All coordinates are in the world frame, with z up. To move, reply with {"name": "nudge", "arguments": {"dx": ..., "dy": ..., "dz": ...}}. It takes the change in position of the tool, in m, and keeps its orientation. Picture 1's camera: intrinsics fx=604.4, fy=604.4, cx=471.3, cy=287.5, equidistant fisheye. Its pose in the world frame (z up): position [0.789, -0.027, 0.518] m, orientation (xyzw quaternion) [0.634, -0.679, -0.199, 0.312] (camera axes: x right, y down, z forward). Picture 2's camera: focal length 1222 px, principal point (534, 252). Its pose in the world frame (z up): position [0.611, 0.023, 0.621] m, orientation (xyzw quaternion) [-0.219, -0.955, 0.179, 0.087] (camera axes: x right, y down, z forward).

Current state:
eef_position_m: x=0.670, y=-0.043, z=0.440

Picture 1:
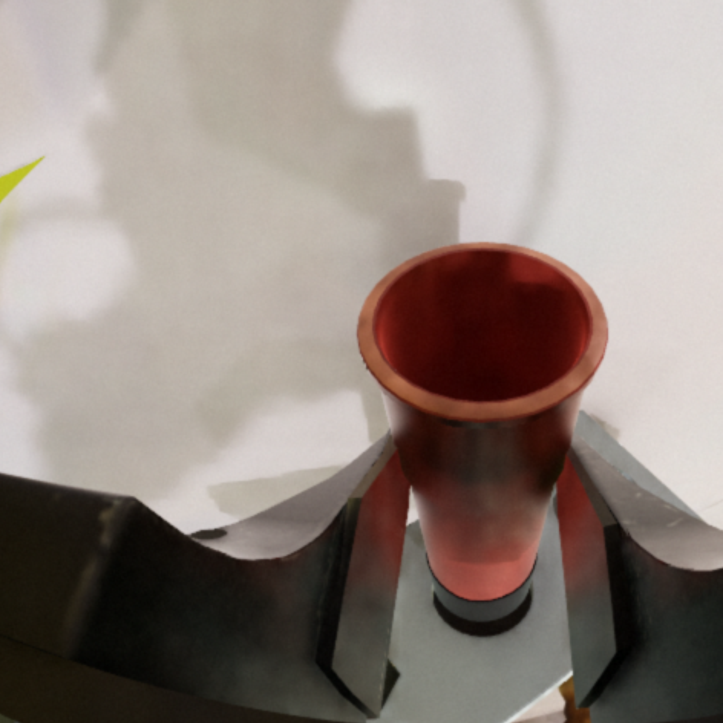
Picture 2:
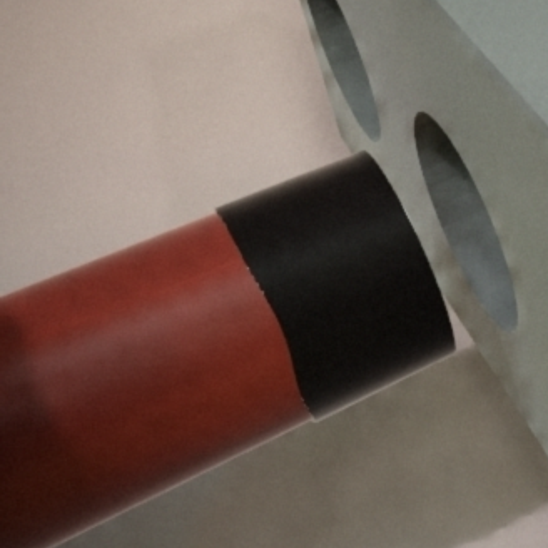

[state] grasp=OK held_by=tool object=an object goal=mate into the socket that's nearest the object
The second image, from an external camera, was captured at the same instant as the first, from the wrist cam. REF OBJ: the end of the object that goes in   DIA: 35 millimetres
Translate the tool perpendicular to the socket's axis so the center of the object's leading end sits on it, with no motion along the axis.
{"name": "nudge", "arguments": {"dx": 0.000, "dy": 0.000, "dz": 0.002}}
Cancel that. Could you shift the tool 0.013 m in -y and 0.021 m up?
{"name": "nudge", "arguments": {"dx": 0.000, "dy": -0.013, "dz": 0.021}}
